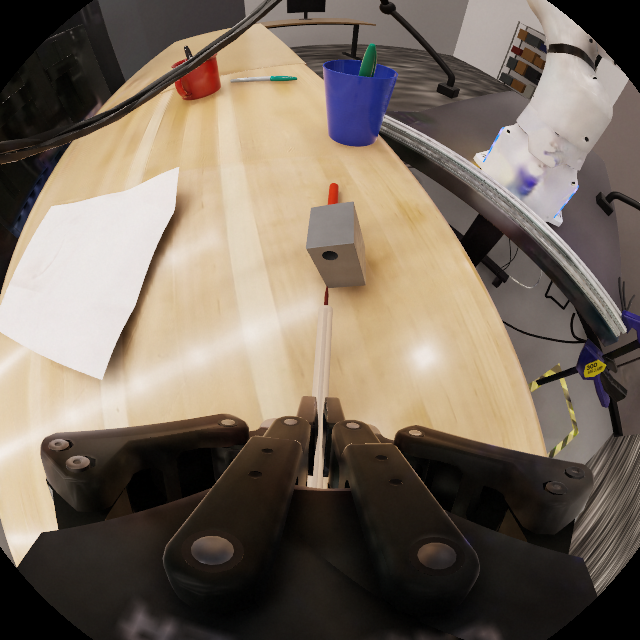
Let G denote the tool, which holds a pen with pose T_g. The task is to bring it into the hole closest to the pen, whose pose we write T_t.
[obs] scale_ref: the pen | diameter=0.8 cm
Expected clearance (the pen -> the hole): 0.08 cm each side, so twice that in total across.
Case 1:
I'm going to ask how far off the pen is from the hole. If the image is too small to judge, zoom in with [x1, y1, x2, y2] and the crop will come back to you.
[270, 230, 370, 330]
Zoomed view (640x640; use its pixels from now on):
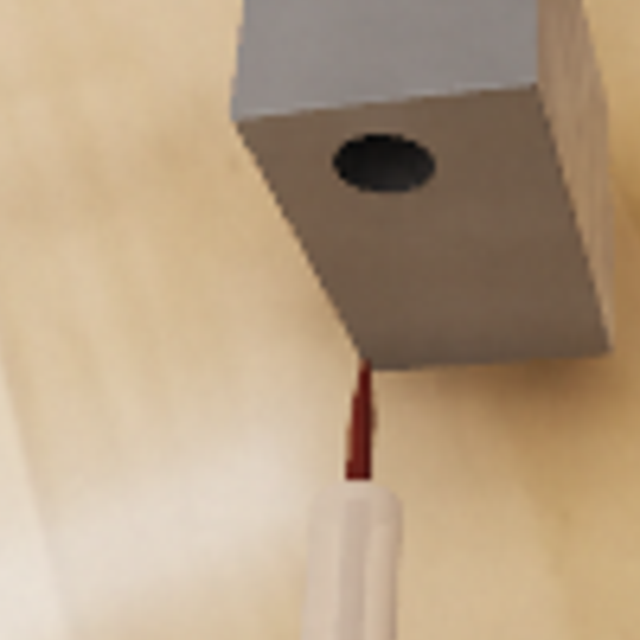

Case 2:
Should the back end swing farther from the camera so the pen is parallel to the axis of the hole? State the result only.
yes

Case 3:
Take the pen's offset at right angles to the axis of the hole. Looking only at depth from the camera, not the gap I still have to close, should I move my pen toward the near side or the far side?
Toward the near side.

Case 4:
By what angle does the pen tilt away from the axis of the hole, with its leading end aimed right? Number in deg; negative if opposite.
0

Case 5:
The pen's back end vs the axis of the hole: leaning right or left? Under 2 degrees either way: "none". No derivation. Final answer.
none
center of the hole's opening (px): [384, 164]
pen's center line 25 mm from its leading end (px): [351, 595]
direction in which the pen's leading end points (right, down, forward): [0.06, -0.86, 0.50]
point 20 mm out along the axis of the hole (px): [372, 346]
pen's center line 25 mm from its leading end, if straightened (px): [348, 611]
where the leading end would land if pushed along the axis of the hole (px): [376, 203]
